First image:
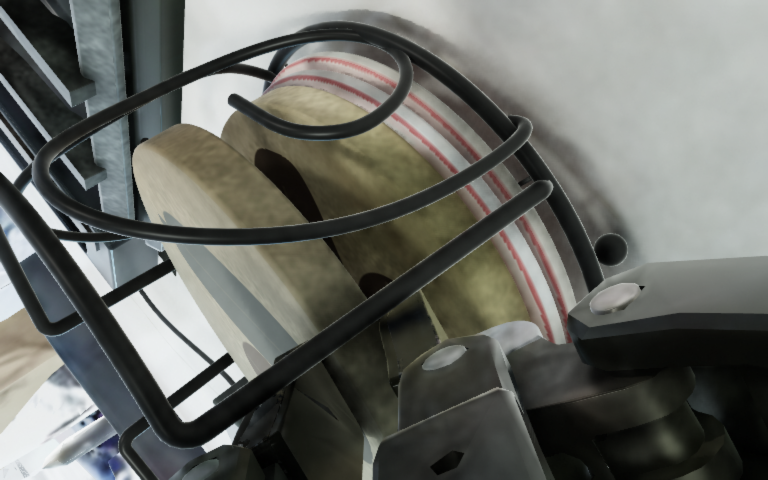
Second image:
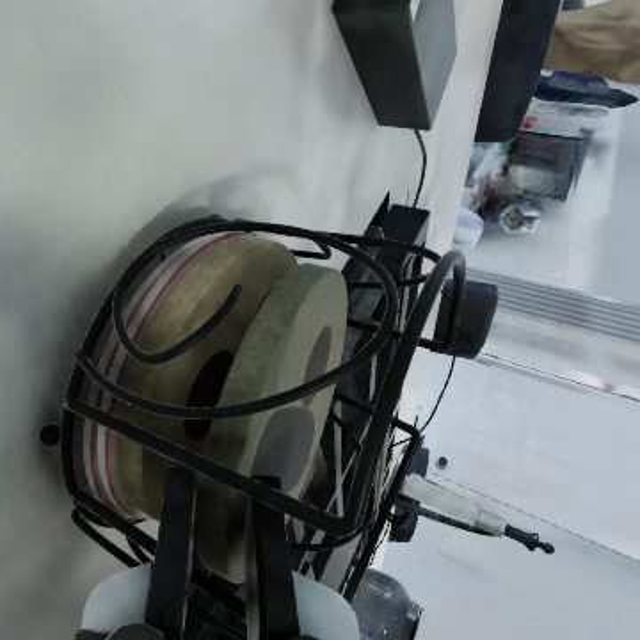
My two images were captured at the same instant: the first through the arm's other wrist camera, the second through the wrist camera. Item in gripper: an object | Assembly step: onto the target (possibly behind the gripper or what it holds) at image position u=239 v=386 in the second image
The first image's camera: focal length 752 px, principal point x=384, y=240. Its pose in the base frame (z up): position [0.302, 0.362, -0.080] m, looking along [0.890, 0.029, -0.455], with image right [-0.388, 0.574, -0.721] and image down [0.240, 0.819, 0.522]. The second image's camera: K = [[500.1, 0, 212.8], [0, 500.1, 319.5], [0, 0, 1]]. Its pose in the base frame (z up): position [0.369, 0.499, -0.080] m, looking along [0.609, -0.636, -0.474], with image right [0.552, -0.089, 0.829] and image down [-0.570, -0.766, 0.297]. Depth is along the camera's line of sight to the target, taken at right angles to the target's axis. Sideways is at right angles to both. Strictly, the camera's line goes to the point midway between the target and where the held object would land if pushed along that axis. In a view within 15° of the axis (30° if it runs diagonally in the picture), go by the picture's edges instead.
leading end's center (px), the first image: x=299, y=323
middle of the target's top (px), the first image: x=347, y=300
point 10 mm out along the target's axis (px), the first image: x=314, y=325
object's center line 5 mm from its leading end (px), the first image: x=280, y=336
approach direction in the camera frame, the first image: [0.72, -0.52, 0.46]
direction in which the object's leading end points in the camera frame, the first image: [0.76, -0.53, 0.37]
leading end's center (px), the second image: x=271, y=413
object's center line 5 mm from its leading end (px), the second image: x=285, y=418
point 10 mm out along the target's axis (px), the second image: x=265, y=396
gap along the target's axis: 14 mm
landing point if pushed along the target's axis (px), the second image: x=234, y=397
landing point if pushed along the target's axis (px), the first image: x=345, y=288

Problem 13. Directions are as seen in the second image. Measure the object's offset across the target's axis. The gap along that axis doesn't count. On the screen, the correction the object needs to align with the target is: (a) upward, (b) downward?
(a) upward

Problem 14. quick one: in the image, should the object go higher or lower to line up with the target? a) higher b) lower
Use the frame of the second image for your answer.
a

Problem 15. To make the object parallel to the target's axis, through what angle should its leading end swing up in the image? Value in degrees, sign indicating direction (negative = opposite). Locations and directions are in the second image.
4

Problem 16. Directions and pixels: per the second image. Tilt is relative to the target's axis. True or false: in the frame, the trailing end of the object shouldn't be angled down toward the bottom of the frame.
False

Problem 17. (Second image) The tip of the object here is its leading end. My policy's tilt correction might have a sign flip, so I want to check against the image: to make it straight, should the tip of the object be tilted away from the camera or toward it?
The tip should be tilted away from the camera.

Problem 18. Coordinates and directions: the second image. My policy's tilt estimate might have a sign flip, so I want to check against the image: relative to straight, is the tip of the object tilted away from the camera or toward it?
The tip is tilted toward the camera.

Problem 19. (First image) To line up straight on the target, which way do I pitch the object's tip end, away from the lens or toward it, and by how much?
Away from the lens, 5°

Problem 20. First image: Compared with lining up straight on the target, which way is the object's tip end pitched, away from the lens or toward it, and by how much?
Toward the lens, 5°
